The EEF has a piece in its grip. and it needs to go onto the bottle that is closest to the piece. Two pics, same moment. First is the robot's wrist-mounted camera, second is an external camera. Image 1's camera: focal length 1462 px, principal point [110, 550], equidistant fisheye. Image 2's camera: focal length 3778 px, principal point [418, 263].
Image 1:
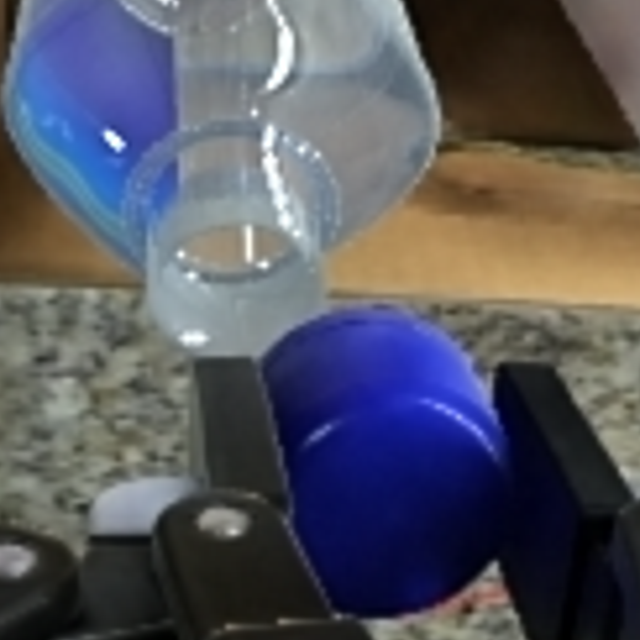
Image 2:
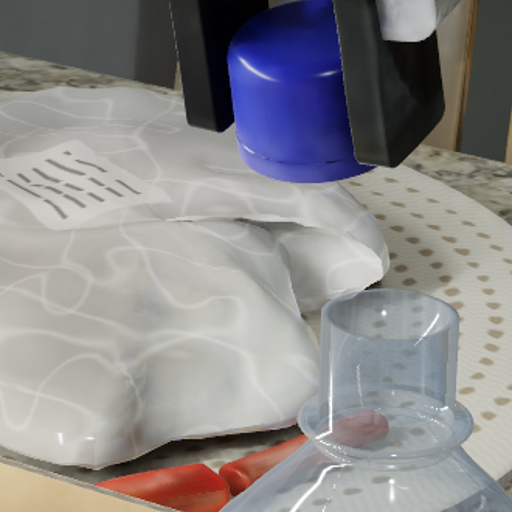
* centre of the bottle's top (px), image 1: [237, 292]
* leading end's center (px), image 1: [359, 423]
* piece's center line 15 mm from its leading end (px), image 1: [380, 485]
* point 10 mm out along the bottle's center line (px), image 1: [240, 335]
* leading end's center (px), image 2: [323, 140]
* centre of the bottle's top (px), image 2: [390, 315]
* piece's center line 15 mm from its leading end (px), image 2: [313, 67]
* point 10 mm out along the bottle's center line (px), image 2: [392, 264]
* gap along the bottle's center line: 32.1 mm
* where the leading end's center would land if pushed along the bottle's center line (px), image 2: [317, 305]
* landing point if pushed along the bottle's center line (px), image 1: [335, 273]
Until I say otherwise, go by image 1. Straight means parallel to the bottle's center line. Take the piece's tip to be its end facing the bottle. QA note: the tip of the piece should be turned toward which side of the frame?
Right
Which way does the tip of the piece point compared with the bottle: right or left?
Left
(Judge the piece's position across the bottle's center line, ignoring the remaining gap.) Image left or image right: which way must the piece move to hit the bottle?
Image left
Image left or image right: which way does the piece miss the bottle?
Image right
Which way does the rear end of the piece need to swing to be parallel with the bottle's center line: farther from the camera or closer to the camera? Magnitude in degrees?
12 degrees farther
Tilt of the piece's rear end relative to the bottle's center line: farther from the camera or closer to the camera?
closer
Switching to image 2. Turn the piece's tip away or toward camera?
toward
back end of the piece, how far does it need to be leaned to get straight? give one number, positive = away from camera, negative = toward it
+10°
